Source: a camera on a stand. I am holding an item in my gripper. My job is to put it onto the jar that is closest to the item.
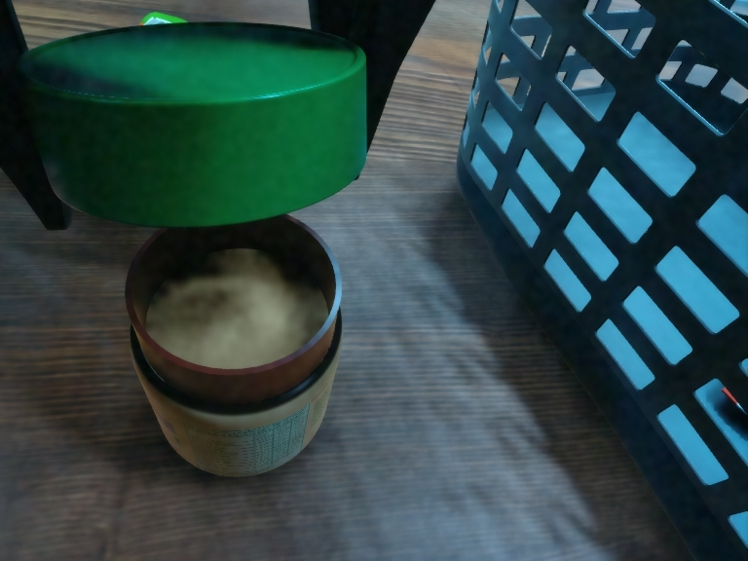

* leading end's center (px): [218, 153]
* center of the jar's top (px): [238, 279]
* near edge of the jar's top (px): [247, 375]
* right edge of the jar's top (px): [341, 271]
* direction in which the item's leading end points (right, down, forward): [-0.03, 0.80, 0.59]
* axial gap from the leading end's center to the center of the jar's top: 41.8 mm
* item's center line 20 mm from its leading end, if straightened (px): [210, 70]
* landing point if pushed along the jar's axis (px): [228, 267]

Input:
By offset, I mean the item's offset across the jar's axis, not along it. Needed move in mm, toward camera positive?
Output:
4.6 mm

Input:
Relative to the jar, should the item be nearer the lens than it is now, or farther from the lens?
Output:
Nearer

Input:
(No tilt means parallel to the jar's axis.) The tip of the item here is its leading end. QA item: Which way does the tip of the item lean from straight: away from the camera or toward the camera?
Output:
The tip leans 18.6° toward the camera.

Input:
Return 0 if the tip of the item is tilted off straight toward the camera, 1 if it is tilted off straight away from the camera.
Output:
0

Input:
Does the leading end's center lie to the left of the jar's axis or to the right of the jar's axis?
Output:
left

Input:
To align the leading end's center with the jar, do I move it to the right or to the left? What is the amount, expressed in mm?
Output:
right, 2.5 mm
